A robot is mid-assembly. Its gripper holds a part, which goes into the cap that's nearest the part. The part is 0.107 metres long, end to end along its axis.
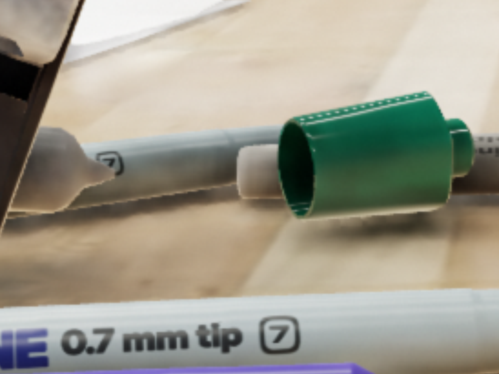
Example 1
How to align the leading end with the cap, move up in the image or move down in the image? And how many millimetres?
2.1 mm down

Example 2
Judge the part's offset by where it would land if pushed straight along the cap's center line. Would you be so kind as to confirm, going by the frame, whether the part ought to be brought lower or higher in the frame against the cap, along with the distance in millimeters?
Lower, 2.1 mm

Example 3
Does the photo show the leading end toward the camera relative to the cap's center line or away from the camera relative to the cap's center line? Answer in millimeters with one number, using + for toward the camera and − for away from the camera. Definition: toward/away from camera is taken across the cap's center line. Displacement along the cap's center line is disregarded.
+4.3

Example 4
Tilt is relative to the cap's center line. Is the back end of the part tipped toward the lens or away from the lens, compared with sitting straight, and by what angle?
Away from the lens, 6.5°

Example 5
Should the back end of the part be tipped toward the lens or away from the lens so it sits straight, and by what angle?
Toward the lens, 6.5°

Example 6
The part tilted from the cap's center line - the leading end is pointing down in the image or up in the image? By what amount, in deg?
11.2 degrees down

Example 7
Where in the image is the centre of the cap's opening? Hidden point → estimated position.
(296, 168)

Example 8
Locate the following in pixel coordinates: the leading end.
(114, 174)

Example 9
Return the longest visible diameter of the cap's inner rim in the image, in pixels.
94

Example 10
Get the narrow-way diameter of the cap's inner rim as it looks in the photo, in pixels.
34

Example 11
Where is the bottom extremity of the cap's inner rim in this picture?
(301, 216)

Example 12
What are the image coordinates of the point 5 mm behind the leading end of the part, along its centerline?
(79, 171)

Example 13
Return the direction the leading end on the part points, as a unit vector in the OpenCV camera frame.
[0.94, 0.12, 0.31]

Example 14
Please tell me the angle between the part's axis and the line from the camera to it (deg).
80.5

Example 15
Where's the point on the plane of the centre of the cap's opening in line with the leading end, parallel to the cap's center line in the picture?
(305, 153)
